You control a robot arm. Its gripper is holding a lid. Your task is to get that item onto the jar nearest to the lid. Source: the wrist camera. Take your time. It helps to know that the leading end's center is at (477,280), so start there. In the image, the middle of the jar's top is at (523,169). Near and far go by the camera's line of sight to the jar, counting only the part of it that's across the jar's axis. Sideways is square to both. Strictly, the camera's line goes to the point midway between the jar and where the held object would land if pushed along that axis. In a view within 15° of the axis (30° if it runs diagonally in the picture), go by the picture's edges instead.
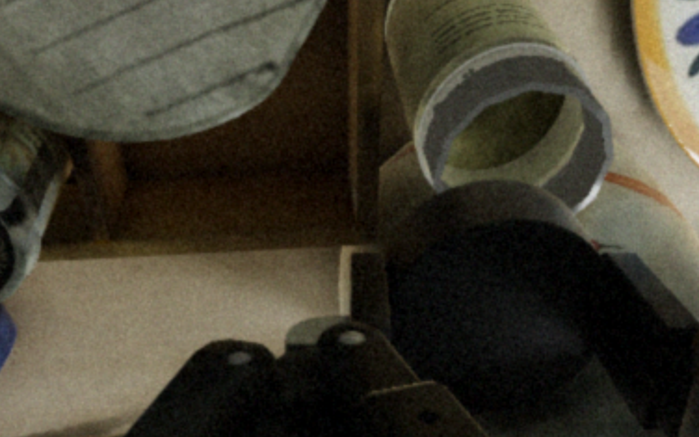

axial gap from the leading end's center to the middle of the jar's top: 27.1 mm
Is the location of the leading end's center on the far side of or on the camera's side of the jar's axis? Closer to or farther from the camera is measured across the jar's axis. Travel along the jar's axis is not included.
far side
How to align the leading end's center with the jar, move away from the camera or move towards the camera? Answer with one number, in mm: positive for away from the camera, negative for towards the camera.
-5.2
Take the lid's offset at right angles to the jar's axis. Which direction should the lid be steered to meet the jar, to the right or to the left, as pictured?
It should be steered to the right.
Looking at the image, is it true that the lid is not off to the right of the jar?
Yes
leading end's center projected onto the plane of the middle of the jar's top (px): (456,217)
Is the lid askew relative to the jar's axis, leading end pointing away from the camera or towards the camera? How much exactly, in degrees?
away, 7°
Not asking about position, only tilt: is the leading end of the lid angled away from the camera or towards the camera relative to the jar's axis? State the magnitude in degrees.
away, 7°
